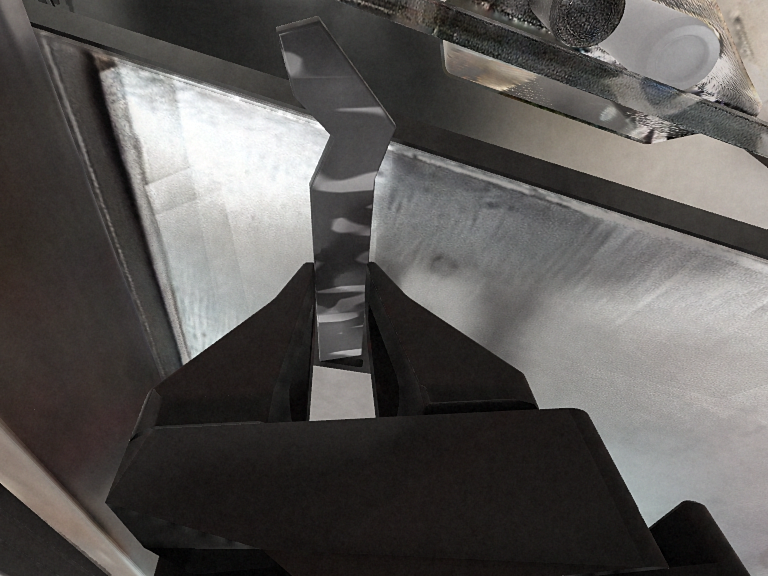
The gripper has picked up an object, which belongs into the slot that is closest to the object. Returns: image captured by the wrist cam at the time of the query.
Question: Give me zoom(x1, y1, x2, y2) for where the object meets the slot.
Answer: zoom(260, 220, 450, 410)
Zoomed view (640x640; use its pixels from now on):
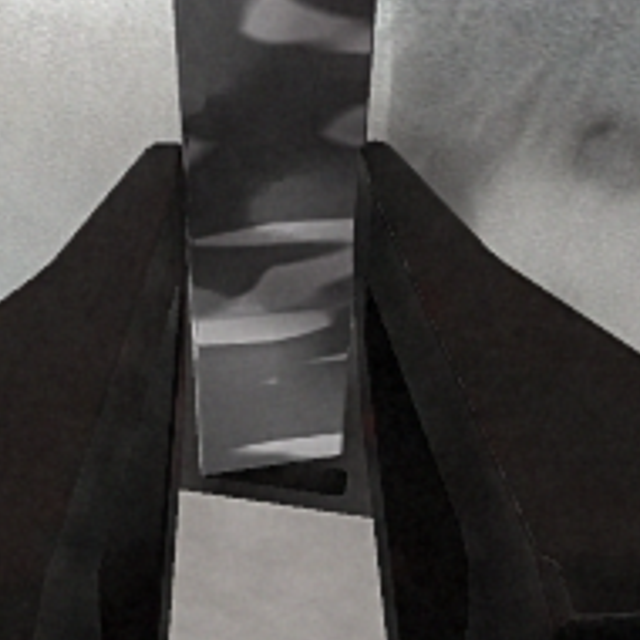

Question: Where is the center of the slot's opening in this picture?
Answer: (273, 473)

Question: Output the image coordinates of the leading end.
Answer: (271, 455)

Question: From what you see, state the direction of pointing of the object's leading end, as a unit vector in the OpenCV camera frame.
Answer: [-0.09, 0.62, 0.78]

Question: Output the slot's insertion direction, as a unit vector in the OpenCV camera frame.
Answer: [-0.08, 0.74, 0.67]

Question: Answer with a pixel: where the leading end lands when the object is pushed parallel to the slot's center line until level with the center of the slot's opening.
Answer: (271, 462)

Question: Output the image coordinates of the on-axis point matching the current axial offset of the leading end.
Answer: (274, 465)

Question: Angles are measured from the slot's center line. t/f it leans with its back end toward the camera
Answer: true

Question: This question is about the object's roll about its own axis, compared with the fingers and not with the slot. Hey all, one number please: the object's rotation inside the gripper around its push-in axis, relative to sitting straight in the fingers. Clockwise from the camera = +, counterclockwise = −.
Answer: -7°

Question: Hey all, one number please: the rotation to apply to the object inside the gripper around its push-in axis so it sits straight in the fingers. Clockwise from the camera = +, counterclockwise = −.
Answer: 7°

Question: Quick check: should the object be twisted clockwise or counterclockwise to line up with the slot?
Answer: clockwise

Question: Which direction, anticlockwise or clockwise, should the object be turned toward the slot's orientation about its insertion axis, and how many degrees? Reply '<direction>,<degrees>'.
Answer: clockwise,20
